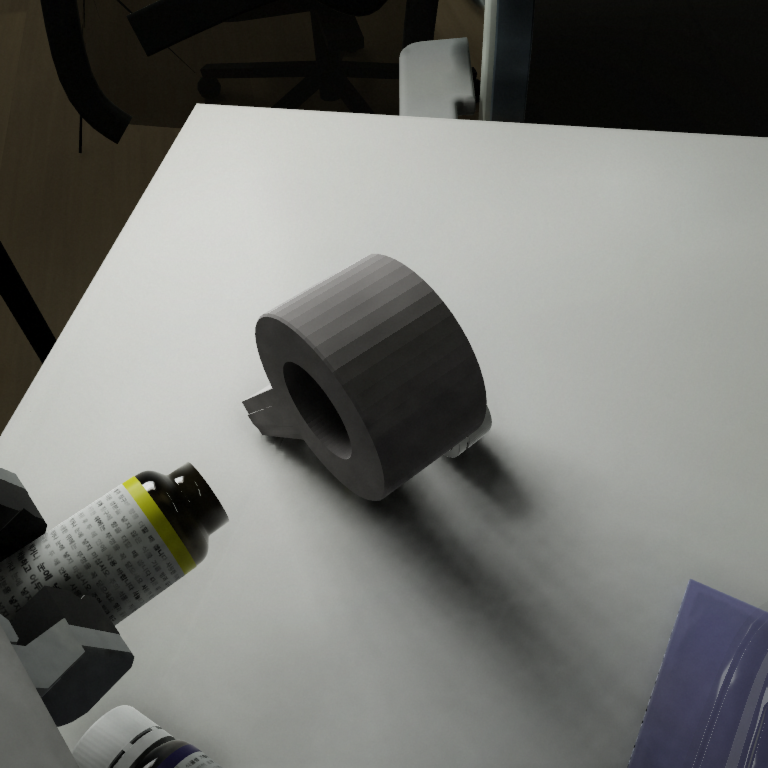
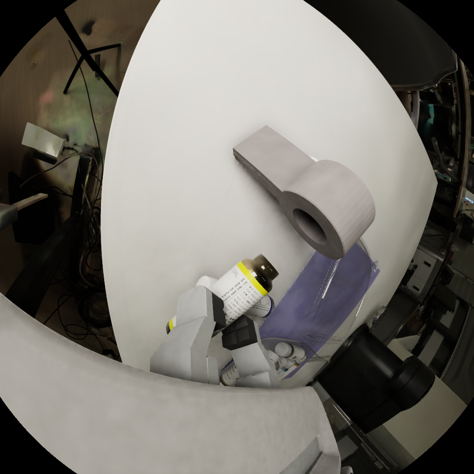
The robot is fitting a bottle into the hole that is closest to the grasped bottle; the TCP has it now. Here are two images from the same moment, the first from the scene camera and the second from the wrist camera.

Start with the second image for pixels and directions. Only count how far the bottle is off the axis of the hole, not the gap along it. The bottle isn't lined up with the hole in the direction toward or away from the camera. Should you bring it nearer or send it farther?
Nearer

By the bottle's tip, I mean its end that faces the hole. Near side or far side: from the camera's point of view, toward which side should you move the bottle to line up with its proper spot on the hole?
Near side

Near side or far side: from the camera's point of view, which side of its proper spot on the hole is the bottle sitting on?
Far side
